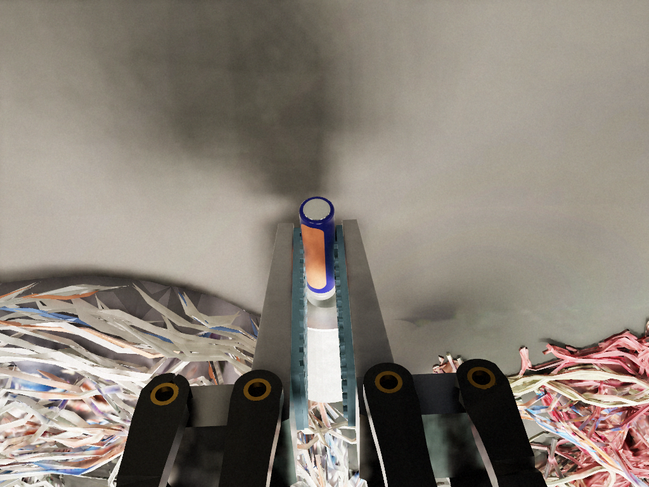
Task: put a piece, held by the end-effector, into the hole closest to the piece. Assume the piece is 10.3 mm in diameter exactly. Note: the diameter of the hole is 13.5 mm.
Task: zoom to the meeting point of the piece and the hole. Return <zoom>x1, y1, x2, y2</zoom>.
<zoom>240, 190, 400, 350</zoom>
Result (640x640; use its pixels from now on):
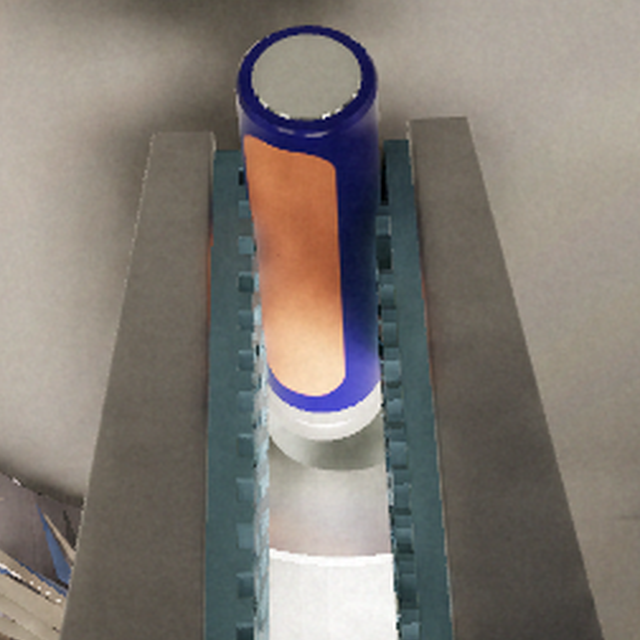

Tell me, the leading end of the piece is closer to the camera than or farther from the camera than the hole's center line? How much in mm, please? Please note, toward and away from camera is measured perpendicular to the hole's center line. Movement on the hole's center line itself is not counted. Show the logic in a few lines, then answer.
Leading end at (325, 398), hole at (343, 417)
Gap along the axis ≈ 2.9 mm
Pushed straight in, it lands at (326, 422)
Its miss has a component of 4.9 px closer to the camera
Scale that way ≈ 7.77 px/mm
Offset = 4.9 / 7.77 = 0.6 mm
Answer: closer, 0.6 mm

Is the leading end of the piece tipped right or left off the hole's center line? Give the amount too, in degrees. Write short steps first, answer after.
Leading end at (325, 398)
30 mm back along its center line: (313, 194)
If it were straight, that would be at (317, 117)
The difference has a component of 5.3 px left
At about 12.82 px/mm, that's 5.3 / 12.82 = 0.4 mm
Its rear end leans asin(0.4 / 30) = 1° that way, so its leading end points right
Answer: right, 1°

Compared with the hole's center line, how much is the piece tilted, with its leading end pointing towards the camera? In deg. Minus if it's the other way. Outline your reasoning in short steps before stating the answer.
Leading end at (325, 398)
30 mm back along its center line: (313, 194)
If it were straight, that would be at (317, 117)
The difference has a component of 64.4 px closer to the camera
At about 7.63 px/mm, that's 64.4 / 7.63 = 8.4 mm
Its rear end leans asin(8.4 / 30) = 16° that way, so its leading end points farther from the camera
Answer: -16
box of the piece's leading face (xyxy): [267, 349, 383, 448]
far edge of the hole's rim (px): (342, 366)
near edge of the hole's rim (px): (345, 471)
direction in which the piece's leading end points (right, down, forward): [0.03, 0.58, 0.81]
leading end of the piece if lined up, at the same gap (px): (343, 393)
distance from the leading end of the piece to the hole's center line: 1.7 mm
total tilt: 16°
